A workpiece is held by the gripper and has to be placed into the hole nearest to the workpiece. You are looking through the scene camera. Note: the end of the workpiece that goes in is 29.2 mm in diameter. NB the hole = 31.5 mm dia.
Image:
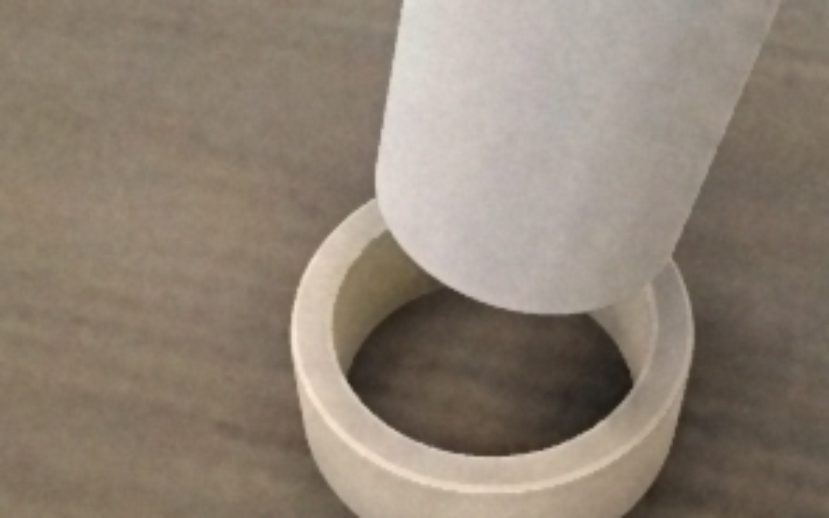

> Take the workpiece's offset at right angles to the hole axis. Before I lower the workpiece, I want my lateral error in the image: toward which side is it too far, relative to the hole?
The right.
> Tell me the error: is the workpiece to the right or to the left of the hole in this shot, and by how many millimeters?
To the right, 3 millimeters
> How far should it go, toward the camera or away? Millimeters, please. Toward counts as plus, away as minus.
+4 mm
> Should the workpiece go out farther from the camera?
No
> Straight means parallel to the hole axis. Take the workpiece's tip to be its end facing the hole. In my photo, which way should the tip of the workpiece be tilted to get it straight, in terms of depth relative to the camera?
Away from the camera
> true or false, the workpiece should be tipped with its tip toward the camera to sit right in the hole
false
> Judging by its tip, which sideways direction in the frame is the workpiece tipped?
Left
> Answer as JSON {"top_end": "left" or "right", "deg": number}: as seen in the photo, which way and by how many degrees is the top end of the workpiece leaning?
{"top_end": "right", "deg": 9.4}
